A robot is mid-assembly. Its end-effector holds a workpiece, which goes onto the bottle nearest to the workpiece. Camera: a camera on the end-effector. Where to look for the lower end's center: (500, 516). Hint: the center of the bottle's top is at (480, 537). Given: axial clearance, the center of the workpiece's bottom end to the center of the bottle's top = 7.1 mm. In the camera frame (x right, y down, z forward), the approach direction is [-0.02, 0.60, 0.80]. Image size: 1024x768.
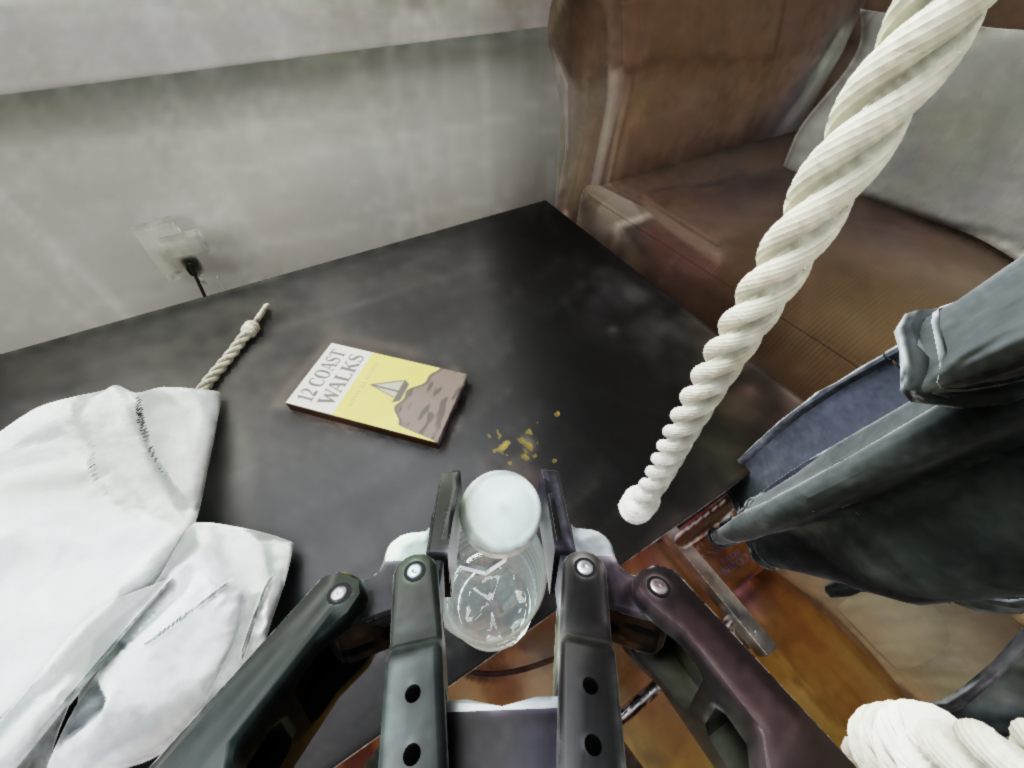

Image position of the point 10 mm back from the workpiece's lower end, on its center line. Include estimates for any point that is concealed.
(500, 510)
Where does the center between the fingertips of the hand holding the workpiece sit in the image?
(500, 487)
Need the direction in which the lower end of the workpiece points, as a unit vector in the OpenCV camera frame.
[-0.01, 0.53, 0.85]
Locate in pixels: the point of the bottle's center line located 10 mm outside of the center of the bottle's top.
(479, 529)
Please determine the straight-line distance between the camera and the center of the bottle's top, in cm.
15.7 cm
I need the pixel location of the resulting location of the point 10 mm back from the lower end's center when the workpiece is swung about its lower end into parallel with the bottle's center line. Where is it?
(500, 507)
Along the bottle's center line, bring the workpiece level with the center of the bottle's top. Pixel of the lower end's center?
(500, 522)
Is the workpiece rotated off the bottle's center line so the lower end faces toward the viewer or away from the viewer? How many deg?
Away, 5°
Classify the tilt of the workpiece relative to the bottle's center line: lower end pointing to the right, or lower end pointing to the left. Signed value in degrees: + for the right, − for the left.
1
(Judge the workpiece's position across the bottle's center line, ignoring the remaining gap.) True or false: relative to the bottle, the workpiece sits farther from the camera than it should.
True
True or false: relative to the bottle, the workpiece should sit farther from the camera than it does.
False
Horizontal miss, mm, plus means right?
8.2 mm
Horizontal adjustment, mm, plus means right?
-8.2 mm
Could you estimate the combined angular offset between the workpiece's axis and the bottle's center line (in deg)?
5°
